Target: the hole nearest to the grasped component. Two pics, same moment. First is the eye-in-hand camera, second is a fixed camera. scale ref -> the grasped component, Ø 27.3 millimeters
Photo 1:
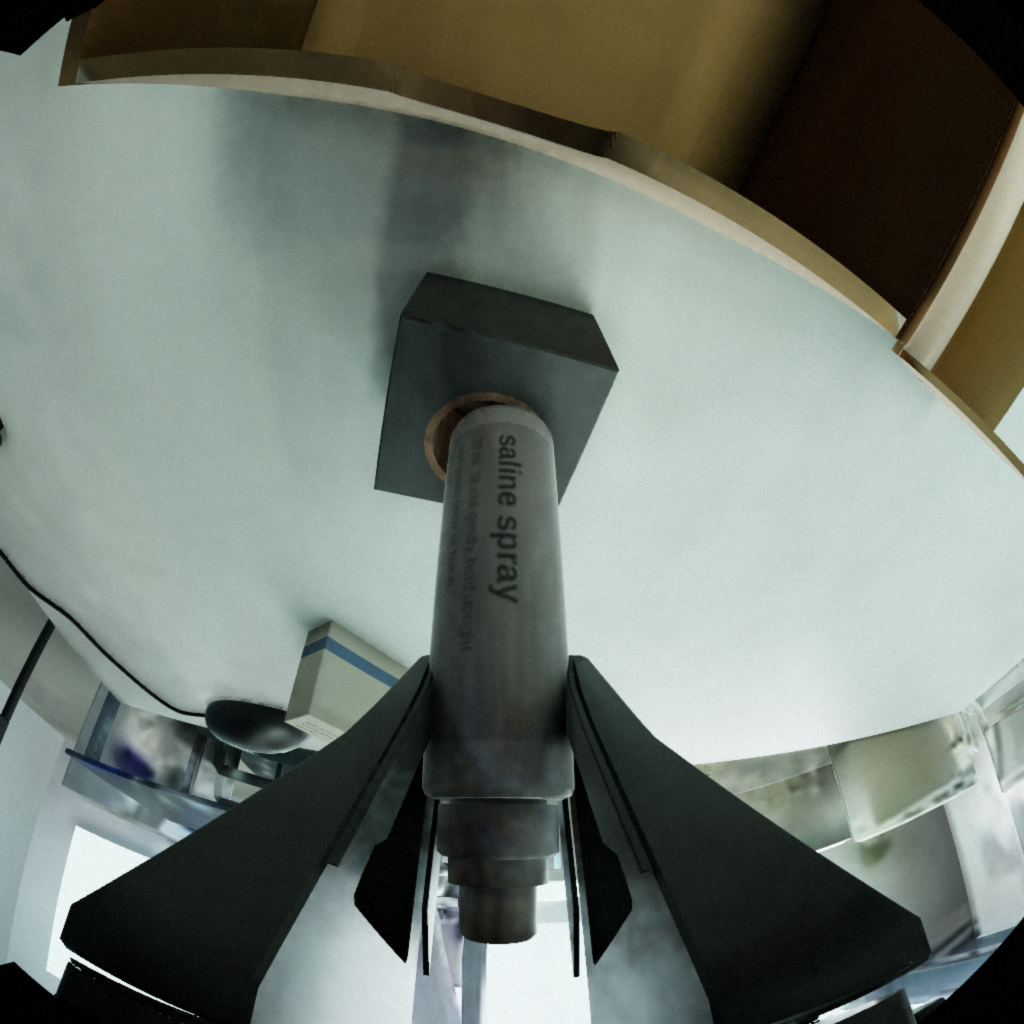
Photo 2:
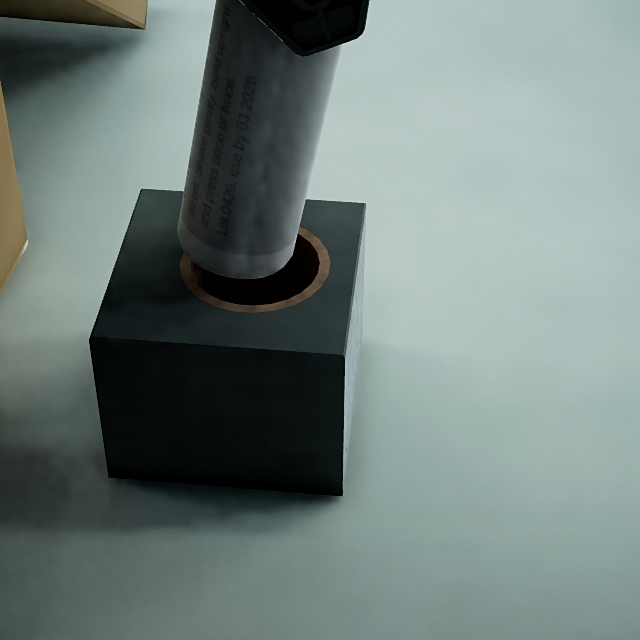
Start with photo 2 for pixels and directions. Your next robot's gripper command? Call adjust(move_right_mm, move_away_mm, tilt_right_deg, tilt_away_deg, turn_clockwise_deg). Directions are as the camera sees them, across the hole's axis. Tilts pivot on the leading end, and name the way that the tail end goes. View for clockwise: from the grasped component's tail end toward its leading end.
adjust(4.6, -3.9, -11, -1, 0)

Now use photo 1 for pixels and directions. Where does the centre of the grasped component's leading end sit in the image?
[501, 439]

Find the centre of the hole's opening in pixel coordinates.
[486, 447]

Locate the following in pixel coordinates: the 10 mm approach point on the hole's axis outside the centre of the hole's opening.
[484, 469]

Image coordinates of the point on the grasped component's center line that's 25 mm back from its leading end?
[500, 513]

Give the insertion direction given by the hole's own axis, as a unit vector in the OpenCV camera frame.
[-0.01, -0.66, 0.75]

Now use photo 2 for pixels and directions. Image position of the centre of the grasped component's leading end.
[234, 246]

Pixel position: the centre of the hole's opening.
[255, 263]

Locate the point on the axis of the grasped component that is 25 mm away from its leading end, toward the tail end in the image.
[252, 157]

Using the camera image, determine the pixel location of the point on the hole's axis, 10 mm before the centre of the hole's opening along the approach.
[253, 229]

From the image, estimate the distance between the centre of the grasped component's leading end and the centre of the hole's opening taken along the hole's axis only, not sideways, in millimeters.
2

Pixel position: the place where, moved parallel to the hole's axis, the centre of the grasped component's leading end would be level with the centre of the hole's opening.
[234, 253]

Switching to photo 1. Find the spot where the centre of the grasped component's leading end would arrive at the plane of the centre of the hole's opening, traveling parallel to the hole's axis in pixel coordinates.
[501, 434]
